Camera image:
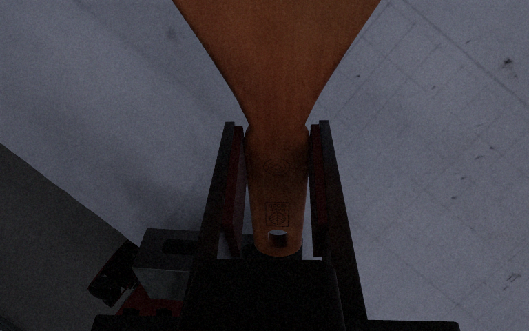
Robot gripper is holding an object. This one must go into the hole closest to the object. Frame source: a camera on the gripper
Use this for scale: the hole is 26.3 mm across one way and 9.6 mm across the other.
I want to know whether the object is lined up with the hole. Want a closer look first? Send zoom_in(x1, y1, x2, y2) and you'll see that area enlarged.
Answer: zoom_in(170, 100, 340, 270)
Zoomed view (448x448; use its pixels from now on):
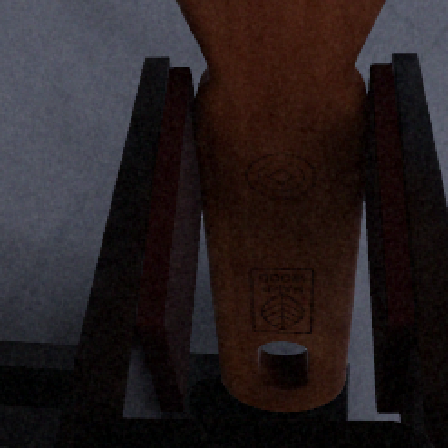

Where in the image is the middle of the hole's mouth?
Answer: x=251, y=401

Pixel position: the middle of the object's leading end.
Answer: x=283, y=398

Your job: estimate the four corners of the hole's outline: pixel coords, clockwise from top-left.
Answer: x=193, y=378, x=314, y=386, x=311, y=426, x=187, y=417

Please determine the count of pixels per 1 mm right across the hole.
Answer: 4.7

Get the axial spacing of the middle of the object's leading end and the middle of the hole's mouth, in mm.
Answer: 1.6

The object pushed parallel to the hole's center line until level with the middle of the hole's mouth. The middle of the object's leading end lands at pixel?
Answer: x=283, y=402

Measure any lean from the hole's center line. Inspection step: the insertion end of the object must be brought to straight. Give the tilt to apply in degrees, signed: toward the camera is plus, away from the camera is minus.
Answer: 4°

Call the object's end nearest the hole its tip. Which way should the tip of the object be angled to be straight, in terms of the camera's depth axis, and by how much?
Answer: Toward the camera, 4°

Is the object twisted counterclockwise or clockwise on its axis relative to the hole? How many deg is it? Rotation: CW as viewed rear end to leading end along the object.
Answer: 3 deg counterclockwise

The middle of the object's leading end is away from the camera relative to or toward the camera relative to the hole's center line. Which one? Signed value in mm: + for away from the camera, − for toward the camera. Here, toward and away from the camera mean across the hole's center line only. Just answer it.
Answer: -0.3
